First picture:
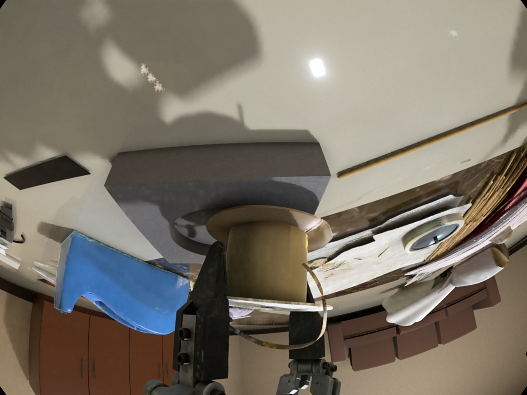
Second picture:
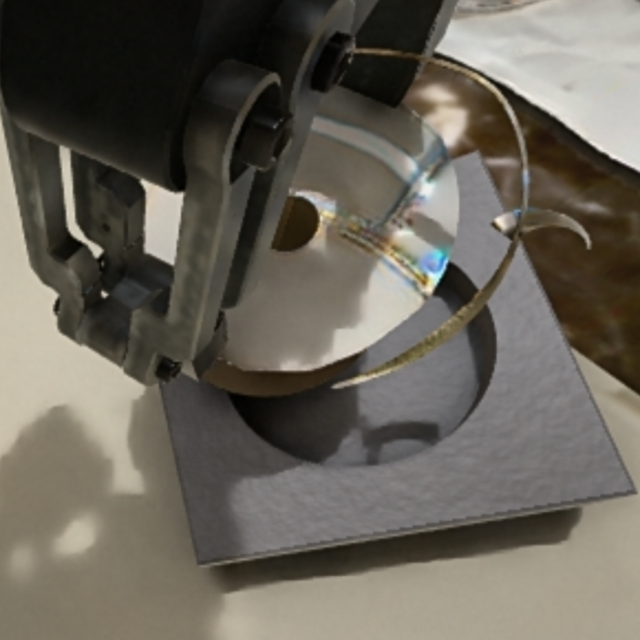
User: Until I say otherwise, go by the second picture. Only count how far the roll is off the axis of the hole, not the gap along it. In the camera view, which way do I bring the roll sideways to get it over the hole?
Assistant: To the right
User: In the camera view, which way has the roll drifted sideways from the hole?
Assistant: To the left
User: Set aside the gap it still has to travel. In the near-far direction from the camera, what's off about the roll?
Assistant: It's too far from the camera.
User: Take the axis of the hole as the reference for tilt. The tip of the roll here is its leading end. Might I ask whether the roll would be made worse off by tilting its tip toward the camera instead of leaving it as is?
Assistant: No
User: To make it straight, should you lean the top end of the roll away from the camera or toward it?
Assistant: away
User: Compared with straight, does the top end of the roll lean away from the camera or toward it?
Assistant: toward
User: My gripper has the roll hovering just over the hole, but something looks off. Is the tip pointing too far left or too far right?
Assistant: Too far left.
